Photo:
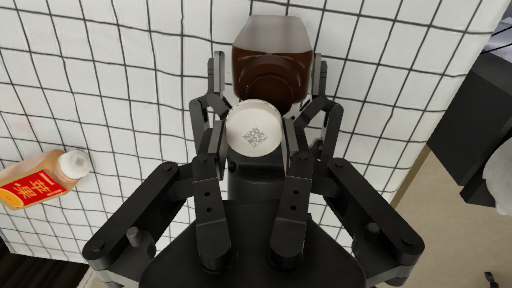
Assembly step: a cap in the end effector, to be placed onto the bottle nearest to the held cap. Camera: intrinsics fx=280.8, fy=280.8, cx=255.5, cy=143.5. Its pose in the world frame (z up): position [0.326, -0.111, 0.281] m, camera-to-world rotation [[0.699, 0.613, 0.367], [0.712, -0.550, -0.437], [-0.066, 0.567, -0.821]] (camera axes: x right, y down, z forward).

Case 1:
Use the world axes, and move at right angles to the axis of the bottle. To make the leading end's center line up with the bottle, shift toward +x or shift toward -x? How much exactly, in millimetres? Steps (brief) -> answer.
Move to the right ≈ 8.4 mm, along [0.76, 0.65, 0.00]
Move away from the viewer ≈ -17.9 mm, along [0.65, -0.76, 0.00]
x: 8.4 × 0.76 + -17.9 × 0.65 = -5.3 mm
=> 5.3 mm -x
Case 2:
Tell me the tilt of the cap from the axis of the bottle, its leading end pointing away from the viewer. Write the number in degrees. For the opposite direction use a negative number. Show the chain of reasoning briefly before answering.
Leading end at [254, 124]
10 mm back along its center line: [253, 132]
If it were straight, that would be at [253, 132]
The difference has a component of 0.1 px away from the viewer
At about 1.28 px/mm, that's 0.1 / 1.28 = 0.1 mm
Its back end leans asin(0.1 / 10) = 1° that way, so its leading end points toward the viewer
=> -1
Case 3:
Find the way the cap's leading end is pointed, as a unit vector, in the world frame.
[-0.05, -0.03, -1.00]
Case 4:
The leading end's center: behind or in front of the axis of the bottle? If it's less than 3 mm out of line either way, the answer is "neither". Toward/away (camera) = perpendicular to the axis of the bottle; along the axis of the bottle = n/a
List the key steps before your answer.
Leading end at [254, 124], bottle at [269, 98]
Gap along the axis ≈ 5.4 mm
Pushed straight on, it lands at [254, 120]
Its miss has a component of 23.3 px away from the viewer
Scale that way ≈ 1.3 px/mm
Offset = 23.3 / 1.3 = 17.9 mm
=> behind
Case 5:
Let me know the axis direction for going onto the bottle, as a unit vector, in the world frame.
[0.00, 0.00, -1.00]
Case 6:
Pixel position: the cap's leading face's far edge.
[252, 147]
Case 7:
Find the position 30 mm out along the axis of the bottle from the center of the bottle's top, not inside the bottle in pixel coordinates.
[267, 121]
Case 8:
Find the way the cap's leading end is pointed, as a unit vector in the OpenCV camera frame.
[0.01, -0.58, 0.81]
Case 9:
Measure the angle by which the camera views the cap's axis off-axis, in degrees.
31
